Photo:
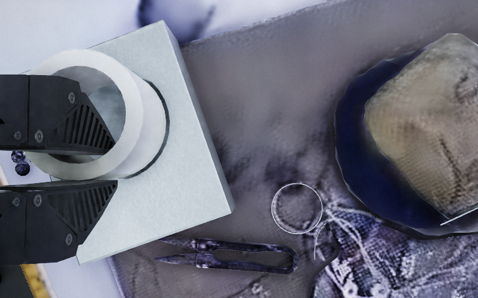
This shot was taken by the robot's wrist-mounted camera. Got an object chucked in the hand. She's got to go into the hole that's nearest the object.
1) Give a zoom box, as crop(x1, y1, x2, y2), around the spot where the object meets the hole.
crop(20, 20, 250, 250)
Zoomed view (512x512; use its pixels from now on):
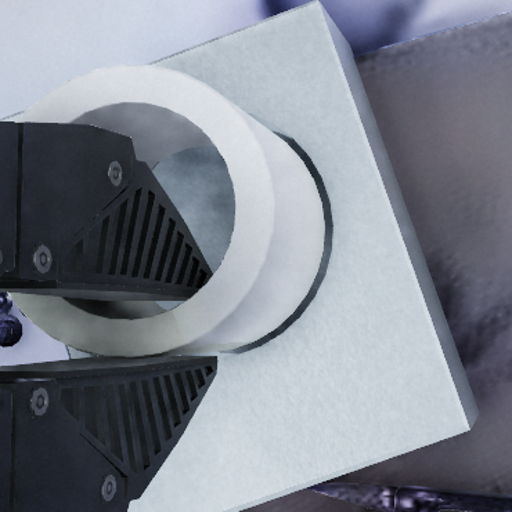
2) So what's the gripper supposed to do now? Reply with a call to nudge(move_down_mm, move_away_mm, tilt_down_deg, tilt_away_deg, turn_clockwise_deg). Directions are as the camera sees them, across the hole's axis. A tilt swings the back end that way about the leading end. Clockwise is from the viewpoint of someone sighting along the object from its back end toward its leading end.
nudge(-0.2, 0.1, 1, 0, 0)
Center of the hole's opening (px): (208, 231)
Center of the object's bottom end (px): (207, 232)
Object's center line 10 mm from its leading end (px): (192, 228)
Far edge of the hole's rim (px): (89, 202)
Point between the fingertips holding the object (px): (160, 328)
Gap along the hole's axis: 0.9 mm
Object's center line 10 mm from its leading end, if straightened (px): (192, 228)
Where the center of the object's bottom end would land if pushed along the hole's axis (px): (208, 232)
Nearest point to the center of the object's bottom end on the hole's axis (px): (207, 231)
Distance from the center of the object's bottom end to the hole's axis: 0.2 mm
